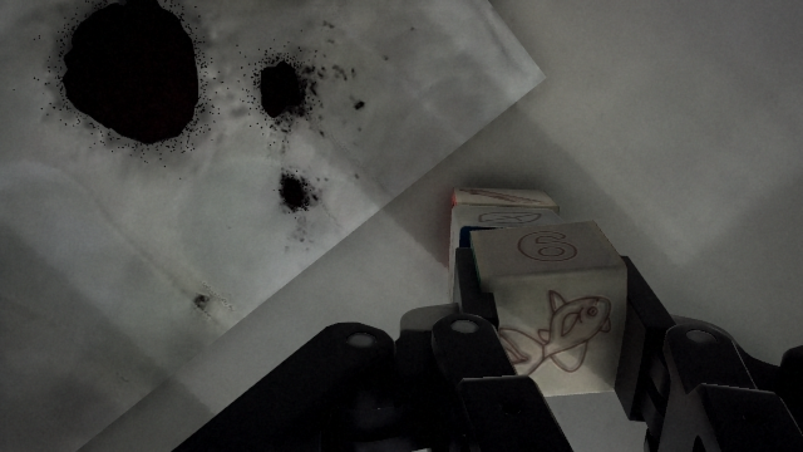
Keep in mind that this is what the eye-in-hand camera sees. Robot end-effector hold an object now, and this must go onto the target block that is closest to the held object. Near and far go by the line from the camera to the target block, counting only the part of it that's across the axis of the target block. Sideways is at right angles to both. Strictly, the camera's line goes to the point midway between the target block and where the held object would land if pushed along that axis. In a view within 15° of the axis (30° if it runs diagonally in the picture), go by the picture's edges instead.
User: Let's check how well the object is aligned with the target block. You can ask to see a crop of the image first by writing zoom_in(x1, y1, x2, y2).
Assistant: zoom_in(410, 110, 690, 390)
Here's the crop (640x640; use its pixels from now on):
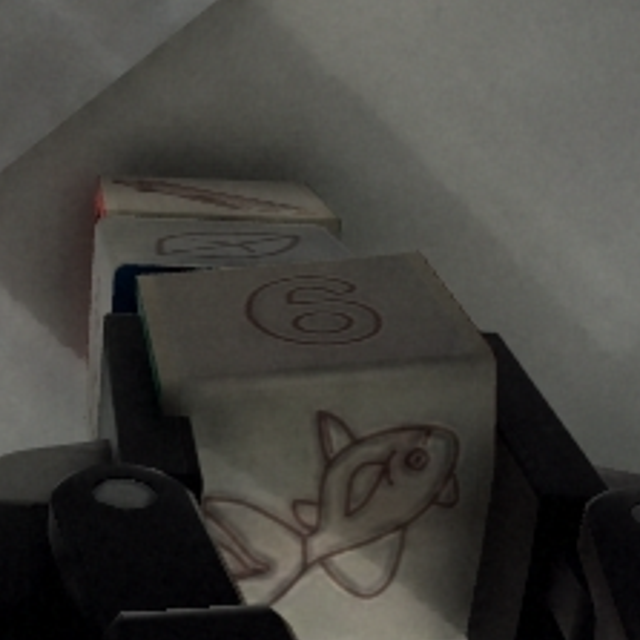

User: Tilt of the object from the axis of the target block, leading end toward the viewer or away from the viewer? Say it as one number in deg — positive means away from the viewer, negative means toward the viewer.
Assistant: -6

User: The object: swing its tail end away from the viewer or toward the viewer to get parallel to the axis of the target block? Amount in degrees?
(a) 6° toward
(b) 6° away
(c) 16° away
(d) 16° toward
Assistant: a

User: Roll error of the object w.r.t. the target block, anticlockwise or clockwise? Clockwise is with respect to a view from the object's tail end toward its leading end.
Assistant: Anticlockwise

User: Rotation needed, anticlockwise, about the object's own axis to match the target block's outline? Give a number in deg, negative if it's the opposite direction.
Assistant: -8

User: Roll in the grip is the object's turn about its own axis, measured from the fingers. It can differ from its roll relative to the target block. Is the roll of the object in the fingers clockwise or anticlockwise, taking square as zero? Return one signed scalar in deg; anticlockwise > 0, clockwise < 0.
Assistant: 8

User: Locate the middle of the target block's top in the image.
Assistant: (240, 399)

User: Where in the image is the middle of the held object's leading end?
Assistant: (280, 388)

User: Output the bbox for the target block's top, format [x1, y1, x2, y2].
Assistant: [97, 263, 389, 529]

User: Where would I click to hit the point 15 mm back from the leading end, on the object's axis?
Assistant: (304, 447)

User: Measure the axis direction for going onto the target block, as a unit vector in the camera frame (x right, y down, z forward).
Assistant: [0.02, -0.22, 0.98]

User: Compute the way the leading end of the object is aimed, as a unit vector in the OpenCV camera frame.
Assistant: [0.01, -0.33, 0.94]

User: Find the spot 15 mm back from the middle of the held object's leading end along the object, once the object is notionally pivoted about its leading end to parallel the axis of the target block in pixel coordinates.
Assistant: (304, 432)

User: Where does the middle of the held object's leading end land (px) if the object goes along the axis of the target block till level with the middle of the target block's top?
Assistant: (277, 383)
